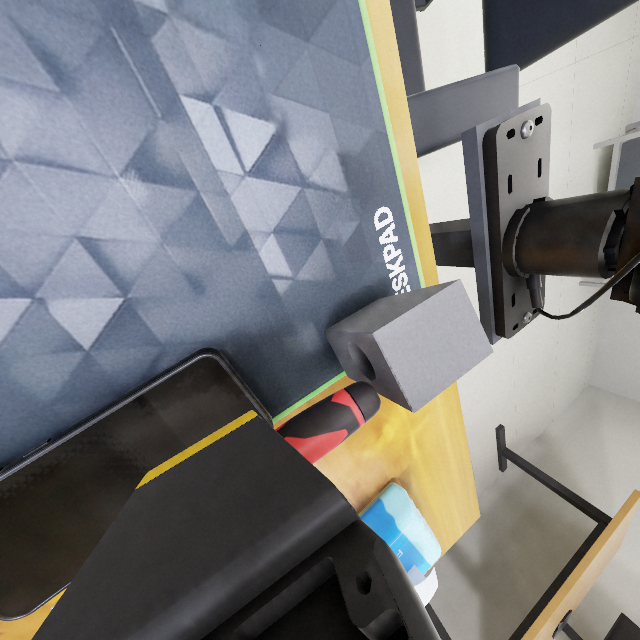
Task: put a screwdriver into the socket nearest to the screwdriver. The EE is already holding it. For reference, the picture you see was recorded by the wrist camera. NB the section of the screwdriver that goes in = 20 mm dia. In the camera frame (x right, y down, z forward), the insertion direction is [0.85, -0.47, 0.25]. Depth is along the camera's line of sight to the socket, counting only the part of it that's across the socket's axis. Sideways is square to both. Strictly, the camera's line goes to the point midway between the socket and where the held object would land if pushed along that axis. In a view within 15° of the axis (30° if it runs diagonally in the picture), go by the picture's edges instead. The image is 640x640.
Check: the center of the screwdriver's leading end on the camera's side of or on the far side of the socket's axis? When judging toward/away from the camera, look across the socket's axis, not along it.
camera's side

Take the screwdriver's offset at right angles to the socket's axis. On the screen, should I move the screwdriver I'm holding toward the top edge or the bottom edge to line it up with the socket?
top

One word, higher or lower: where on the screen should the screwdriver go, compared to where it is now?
higher

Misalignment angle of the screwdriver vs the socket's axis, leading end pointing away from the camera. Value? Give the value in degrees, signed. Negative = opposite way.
-0.7

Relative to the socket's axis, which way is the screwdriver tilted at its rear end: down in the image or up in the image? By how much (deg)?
up, 1.3°

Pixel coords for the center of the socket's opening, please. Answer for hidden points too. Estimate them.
[360, 361]

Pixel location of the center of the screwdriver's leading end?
[375, 391]

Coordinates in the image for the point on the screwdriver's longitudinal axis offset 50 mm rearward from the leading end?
[280, 453]

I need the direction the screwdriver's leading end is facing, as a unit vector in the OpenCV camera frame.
[0.86, -0.46, 0.23]

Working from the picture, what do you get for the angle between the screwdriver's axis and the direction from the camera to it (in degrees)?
74.3°

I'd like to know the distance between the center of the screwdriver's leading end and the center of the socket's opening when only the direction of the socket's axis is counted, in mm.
5.2 mm

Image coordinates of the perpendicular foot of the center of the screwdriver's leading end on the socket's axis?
[352, 366]

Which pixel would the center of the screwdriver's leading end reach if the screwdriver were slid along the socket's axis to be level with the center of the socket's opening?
[383, 385]

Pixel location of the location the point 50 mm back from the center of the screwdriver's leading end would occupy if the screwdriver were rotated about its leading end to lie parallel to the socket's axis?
[281, 456]
